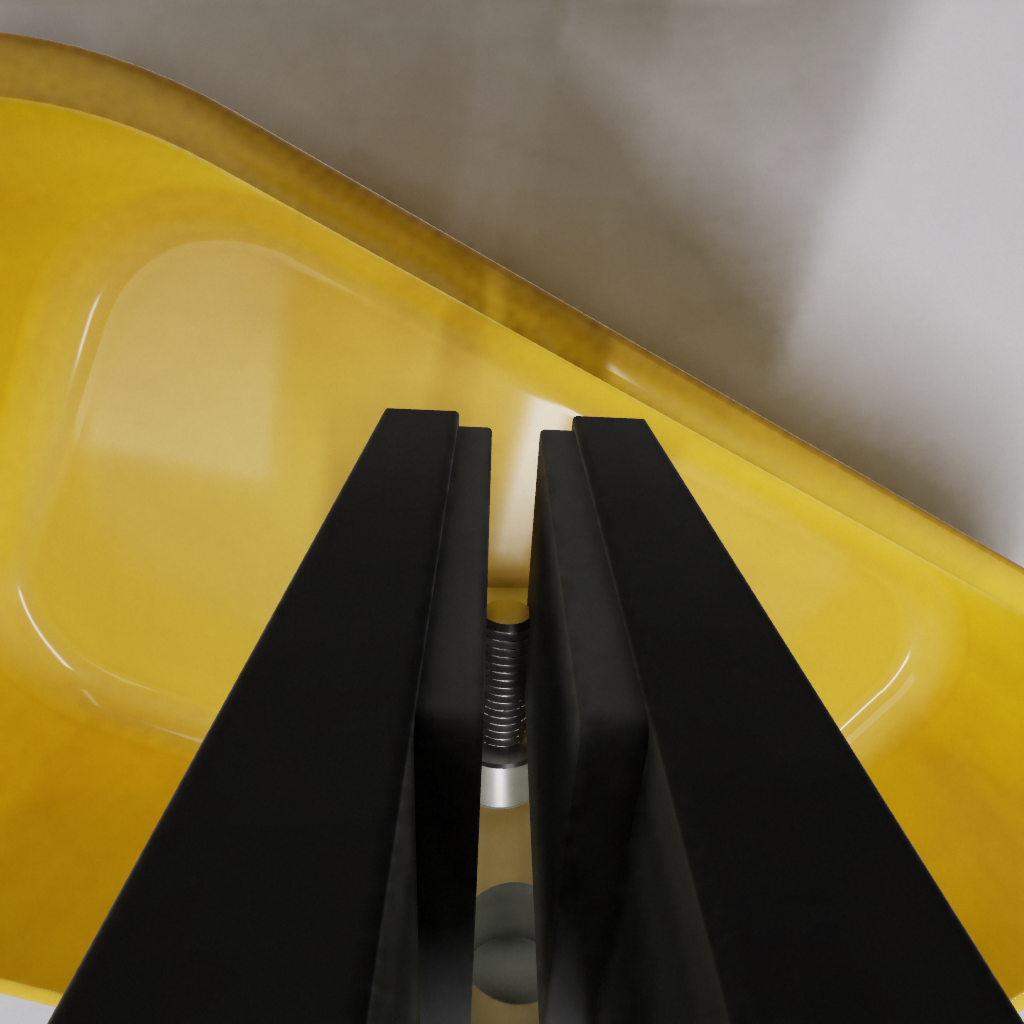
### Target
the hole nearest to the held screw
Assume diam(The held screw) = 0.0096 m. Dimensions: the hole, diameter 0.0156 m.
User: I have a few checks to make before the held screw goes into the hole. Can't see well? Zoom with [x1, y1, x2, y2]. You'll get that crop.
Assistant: [140, 414, 750, 1024]
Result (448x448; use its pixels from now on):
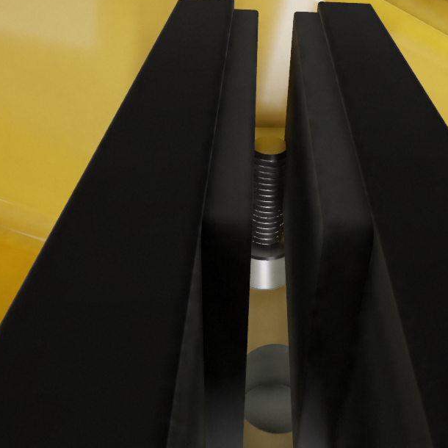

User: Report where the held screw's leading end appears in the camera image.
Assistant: (263, 267)

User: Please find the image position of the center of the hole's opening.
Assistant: (277, 385)

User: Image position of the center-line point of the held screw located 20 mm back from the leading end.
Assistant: (269, 150)

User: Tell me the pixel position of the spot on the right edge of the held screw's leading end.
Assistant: (295, 269)

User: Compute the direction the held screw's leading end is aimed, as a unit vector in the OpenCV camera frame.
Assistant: [-0.05, 0.92, 0.38]

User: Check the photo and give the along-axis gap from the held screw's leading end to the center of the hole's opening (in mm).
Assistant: 29.9 mm

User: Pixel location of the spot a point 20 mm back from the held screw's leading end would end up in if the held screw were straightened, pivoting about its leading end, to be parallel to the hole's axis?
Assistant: (269, 157)

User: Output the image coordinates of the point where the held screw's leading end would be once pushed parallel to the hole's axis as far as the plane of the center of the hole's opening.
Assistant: (256, 388)

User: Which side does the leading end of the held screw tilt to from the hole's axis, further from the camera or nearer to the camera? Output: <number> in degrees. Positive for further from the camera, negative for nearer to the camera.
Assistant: -4.9

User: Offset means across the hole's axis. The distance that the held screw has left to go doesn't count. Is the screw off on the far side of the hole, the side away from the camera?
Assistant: No

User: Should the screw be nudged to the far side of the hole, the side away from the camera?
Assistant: Yes

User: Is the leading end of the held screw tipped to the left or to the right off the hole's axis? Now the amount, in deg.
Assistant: right, 0.3°
